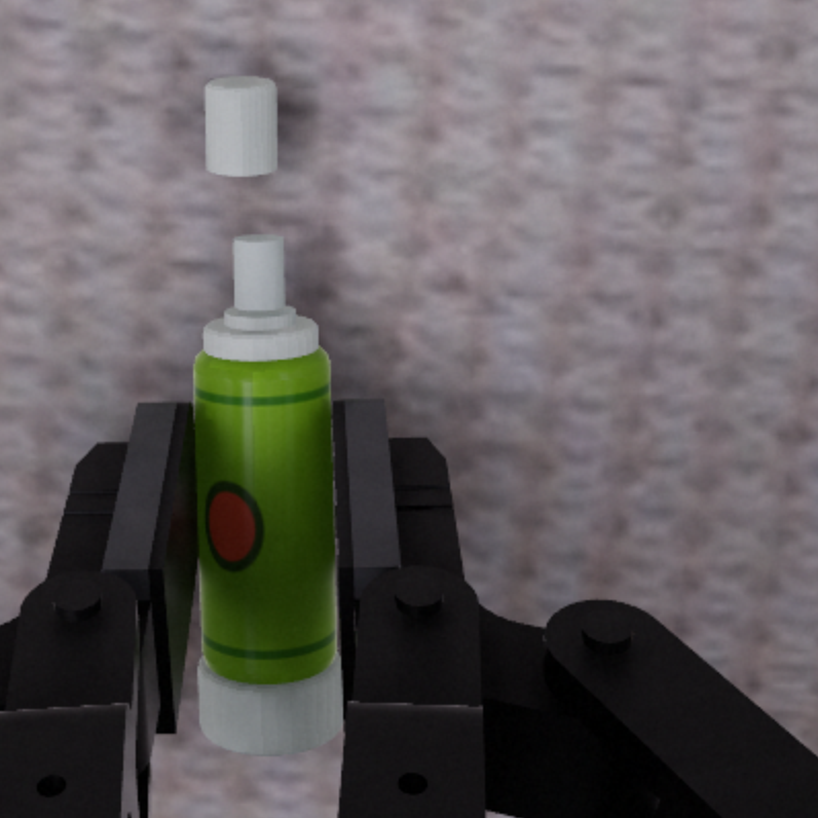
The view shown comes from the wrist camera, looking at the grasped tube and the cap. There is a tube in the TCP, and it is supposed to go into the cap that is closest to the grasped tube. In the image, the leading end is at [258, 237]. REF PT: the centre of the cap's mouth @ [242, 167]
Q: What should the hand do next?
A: Swing the tube's tail end 7° away from the viewer, pivoting on its leading end. Move the tube 1.9 mm to the left and 4.8 mm away from the viewer. Then push it straight in.

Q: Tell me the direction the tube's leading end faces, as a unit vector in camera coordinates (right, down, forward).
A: [-0.03, -1.00, -0.07]

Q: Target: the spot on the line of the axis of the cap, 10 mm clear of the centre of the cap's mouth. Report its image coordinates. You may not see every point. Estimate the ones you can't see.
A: [243, 242]

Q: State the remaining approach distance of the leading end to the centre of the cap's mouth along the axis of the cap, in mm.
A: 8.1 mm

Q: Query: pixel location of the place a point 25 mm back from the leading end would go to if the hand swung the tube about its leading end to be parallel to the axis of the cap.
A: [261, 423]

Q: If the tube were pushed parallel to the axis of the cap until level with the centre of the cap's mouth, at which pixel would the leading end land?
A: [257, 176]

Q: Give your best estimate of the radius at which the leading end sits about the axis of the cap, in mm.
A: 5.1 mm
